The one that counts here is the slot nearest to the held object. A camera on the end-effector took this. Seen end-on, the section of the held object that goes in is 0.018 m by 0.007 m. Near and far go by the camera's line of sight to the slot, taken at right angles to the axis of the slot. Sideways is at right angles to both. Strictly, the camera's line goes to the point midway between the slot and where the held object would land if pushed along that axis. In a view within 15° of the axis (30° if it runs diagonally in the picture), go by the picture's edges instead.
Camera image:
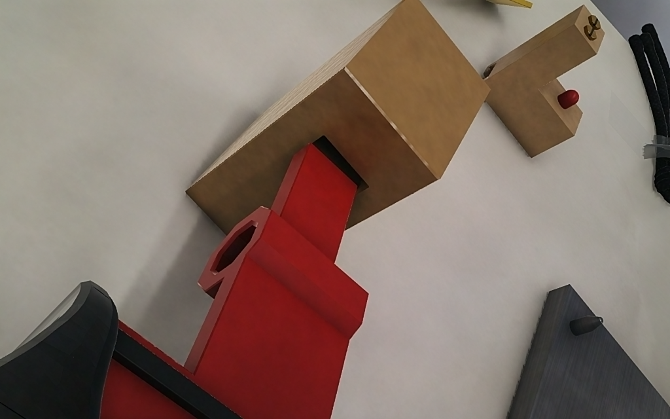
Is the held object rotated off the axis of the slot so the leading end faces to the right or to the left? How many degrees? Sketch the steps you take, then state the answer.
Leading end at (325, 170)
50 mm back along its center line: (278, 302)
If it were straight, that would be at (231, 292)
The difference has a component of 42.7 px to the right
At about 4.56 px/mm, that's 42.7 / 4.56 = 9.4 mm
Its tail end leans asin(9.4 / 50) = 11° that way, so its leading end points to the left
Answer: 11° left
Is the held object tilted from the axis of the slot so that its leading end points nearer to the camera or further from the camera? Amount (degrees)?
7° further
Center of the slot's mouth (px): (337, 167)
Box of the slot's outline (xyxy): [305, 134, 369, 198]
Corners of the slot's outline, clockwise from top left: (305, 147), (323, 134), (369, 186), (350, 198)
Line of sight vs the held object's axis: 37°
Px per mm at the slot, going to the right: 3.7
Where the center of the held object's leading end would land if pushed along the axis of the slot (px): (331, 163)
